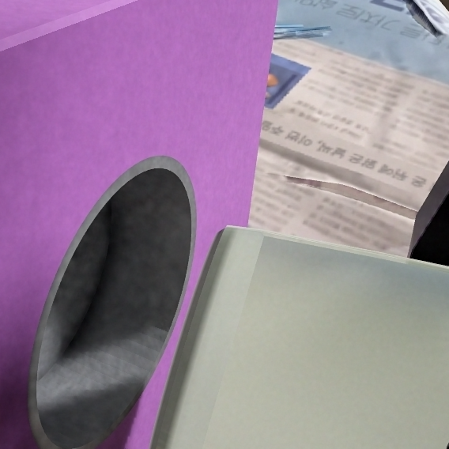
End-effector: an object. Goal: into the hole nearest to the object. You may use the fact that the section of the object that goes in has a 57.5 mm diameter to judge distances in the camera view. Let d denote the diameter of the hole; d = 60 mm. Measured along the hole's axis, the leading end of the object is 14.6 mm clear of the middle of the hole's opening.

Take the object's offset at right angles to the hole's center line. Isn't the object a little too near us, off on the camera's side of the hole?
No
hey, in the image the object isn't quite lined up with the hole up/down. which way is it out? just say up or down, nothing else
down
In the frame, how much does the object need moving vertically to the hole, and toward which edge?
3.2 mm, toward the top edge
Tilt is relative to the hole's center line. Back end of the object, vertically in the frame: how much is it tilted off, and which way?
4°, up
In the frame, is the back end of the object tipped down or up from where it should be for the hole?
up
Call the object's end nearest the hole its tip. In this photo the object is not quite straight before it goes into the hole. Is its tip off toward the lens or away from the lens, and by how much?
Toward the lens, 15°
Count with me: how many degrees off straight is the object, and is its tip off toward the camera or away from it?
15 degrees, toward the camera.
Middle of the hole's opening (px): (124, 308)
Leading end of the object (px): (184, 349)
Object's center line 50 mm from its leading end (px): (438, 431)
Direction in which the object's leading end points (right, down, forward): [-0.94, -0.27, 0.18]
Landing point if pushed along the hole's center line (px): (121, 324)
